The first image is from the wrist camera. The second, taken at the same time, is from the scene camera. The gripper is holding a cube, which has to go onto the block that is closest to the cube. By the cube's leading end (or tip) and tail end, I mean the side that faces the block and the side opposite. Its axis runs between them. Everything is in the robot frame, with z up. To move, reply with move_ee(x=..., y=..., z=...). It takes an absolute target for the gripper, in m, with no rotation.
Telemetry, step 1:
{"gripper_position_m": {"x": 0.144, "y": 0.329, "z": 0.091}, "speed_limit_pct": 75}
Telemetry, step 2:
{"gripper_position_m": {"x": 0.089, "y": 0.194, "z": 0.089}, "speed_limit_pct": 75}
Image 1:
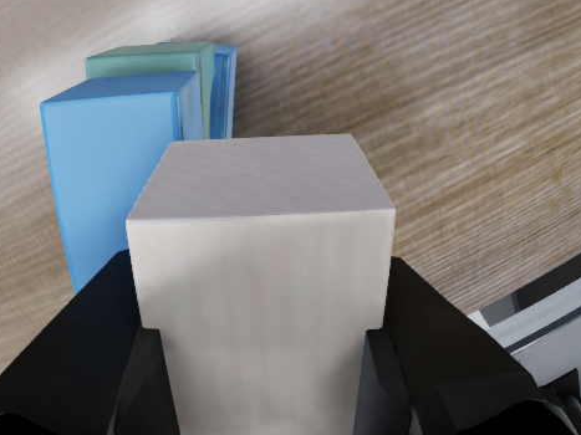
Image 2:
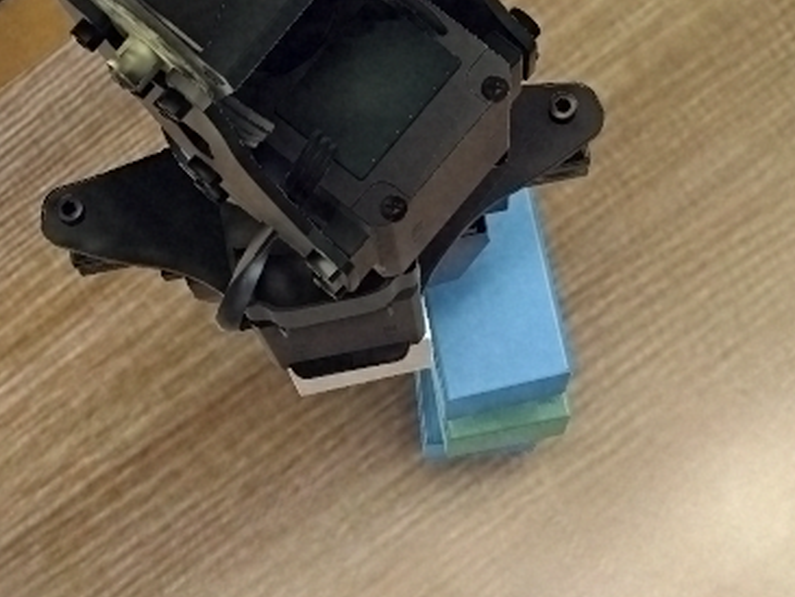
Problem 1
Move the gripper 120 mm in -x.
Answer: move_ee(x=-0.031, y=0.194, z=0.089)

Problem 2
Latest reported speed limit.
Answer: 75%
